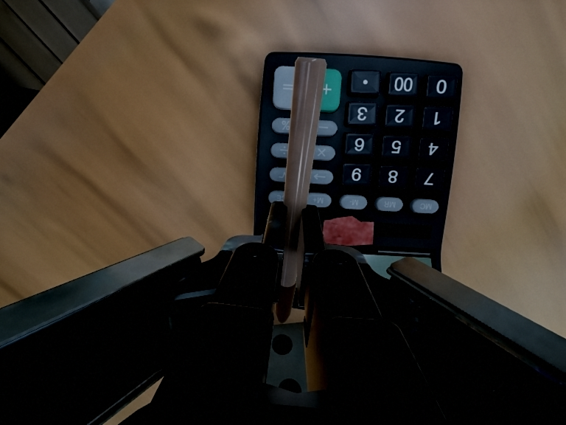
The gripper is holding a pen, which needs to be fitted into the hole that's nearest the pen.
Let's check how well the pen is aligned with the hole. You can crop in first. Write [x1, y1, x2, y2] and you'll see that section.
[240, 260, 340, 360]
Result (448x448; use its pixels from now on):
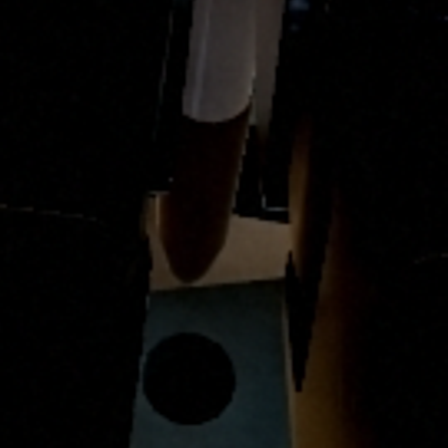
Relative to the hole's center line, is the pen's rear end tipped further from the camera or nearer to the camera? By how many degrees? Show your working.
If it were straight, the pen would be seen about 35° from end-on
It's seen about 35° from end-on
Its rear end leans 35 - 35 = 0°
=> 0 degrees
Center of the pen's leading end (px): (187, 278)
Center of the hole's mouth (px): (188, 377)
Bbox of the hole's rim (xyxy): [141, 332, 235, 425]
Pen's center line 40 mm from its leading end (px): (213, 51)
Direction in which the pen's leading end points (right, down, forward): [-0.07, 0.85, 0.52]
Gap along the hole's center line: 21.7 mm
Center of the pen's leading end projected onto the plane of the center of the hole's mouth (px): (175, 374)
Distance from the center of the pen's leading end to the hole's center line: 1.8 mm
